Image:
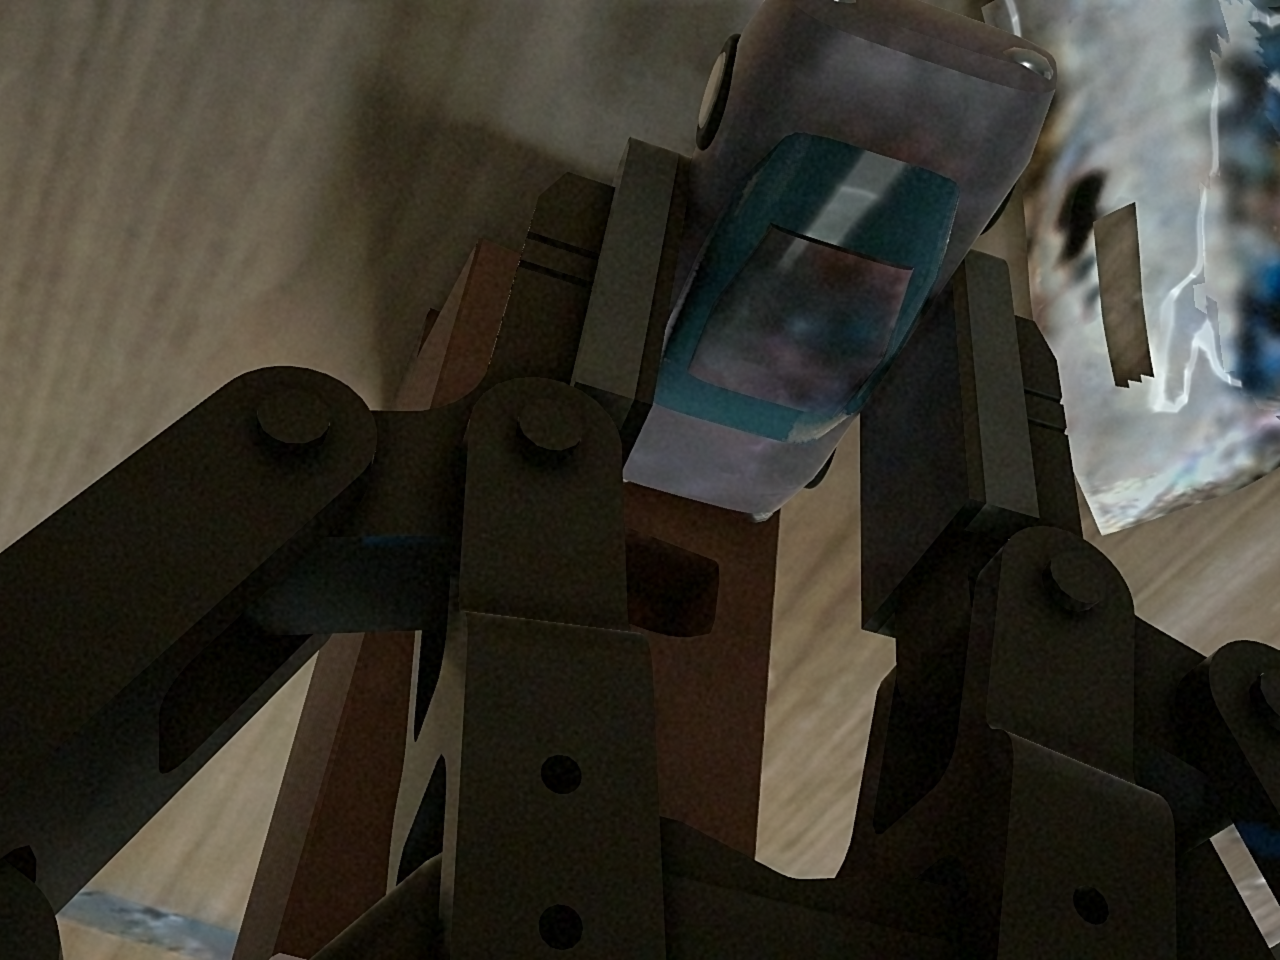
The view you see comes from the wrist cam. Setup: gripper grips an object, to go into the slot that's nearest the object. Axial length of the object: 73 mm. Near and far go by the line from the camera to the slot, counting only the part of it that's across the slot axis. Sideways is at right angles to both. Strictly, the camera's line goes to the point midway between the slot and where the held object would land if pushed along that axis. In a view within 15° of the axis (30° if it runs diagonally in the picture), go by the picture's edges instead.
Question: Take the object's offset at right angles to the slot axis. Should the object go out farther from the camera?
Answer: No
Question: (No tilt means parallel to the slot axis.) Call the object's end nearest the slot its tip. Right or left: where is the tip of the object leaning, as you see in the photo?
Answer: right
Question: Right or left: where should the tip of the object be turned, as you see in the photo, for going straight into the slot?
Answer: left
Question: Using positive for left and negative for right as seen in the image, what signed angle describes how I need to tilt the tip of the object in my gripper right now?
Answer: 9°
